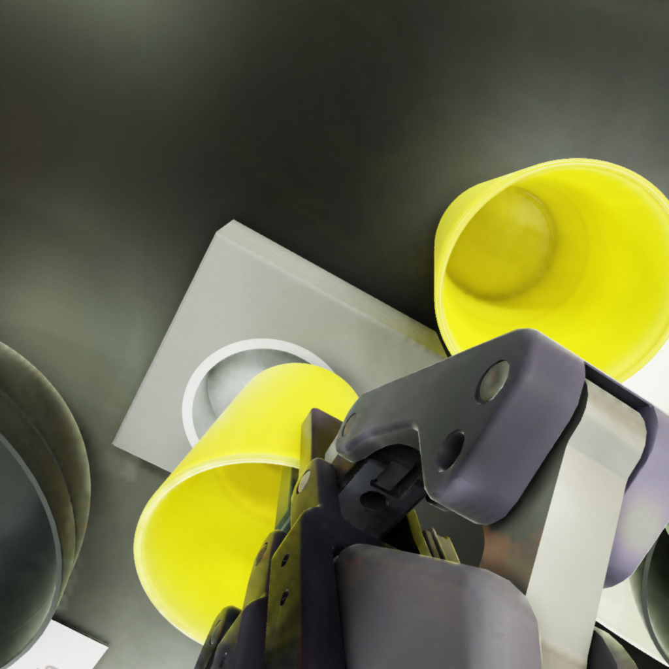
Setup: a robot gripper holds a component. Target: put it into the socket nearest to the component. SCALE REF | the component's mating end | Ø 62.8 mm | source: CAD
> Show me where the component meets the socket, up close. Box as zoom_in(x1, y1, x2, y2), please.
zoom_in(120, 270, 470, 620)
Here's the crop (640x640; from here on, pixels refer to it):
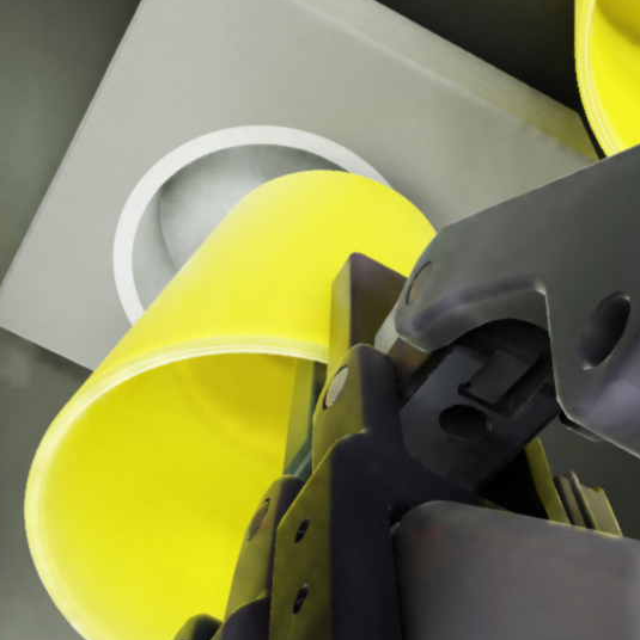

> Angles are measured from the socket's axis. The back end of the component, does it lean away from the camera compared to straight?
Yes

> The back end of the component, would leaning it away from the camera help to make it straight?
No

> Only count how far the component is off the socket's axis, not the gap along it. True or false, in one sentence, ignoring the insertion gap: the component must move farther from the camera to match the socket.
True, it must move farther from the camera.

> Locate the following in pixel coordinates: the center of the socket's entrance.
(267, 271)

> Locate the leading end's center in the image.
(329, 274)

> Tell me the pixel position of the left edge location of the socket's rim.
(133, 241)

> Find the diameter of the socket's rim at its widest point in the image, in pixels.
273

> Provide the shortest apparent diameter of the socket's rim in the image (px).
242

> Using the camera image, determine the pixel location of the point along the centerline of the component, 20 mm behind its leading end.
(318, 323)

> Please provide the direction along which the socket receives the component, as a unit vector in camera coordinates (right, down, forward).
[0.02, -0.32, 0.95]

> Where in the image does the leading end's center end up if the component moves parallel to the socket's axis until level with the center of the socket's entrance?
(330, 267)

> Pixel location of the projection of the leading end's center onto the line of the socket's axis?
(265, 279)

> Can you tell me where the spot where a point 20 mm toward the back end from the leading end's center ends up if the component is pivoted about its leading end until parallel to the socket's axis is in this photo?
(322, 318)
